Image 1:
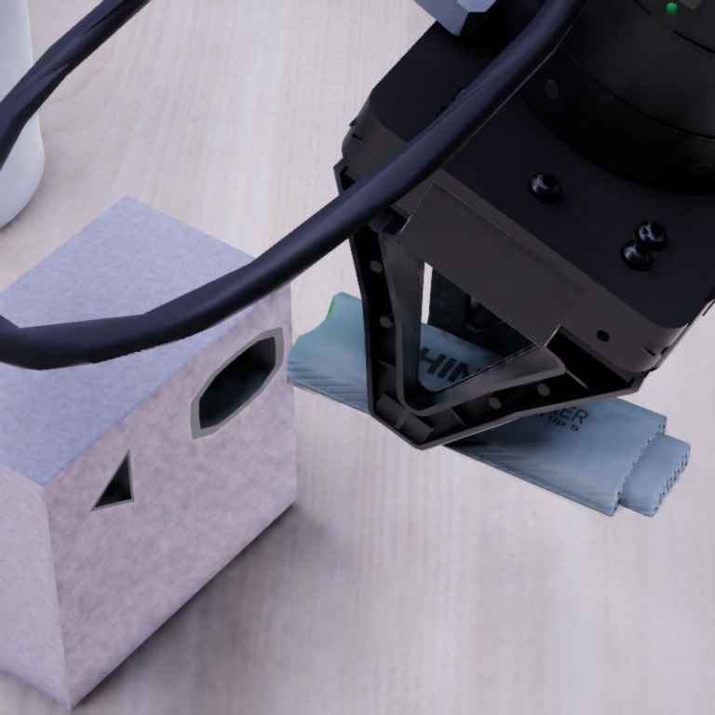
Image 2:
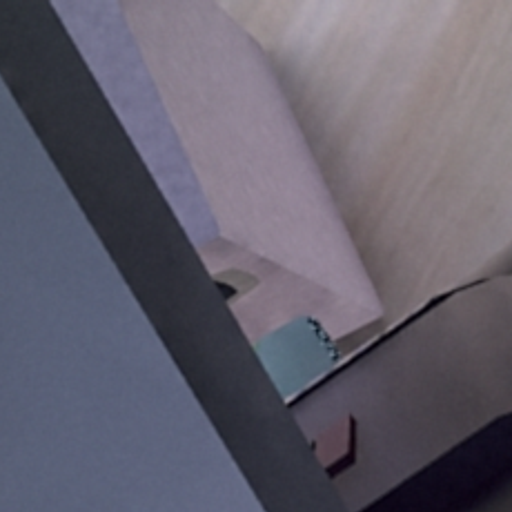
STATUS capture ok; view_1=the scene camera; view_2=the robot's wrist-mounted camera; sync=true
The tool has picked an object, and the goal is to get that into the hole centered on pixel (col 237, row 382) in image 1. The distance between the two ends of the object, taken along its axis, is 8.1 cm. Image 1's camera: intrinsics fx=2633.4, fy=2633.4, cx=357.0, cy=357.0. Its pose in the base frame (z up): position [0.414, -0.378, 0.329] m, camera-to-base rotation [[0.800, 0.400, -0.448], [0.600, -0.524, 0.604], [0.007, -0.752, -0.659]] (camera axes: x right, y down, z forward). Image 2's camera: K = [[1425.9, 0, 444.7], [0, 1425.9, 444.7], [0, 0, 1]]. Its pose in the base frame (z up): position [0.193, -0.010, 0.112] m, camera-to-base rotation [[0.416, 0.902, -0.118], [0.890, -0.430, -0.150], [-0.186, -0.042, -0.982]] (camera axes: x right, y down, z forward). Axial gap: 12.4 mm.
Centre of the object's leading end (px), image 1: (315, 337)
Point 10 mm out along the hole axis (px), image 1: (275, 402)
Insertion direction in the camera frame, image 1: [-0.80, -0.40, 0.45]
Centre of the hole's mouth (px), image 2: (131, 335)
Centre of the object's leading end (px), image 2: (220, 382)
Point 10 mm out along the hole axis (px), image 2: (165, 414)
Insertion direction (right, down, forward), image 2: [-0.42, -0.90, 0.12]
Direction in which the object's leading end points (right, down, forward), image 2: [-0.55, -0.83, 0.09]
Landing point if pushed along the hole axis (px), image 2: (173, 276)
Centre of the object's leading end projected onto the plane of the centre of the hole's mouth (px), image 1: (268, 313)
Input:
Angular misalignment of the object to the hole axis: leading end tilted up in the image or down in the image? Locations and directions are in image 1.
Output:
Down
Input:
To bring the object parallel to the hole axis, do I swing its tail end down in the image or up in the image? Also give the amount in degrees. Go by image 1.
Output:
Down, 4.4°
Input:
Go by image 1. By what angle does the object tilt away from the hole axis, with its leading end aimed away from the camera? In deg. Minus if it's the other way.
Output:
-7.4
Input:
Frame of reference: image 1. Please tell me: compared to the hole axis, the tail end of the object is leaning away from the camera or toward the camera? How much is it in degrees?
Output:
Away, 7.4°
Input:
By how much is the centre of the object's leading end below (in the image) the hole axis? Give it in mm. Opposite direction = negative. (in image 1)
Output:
-15.8
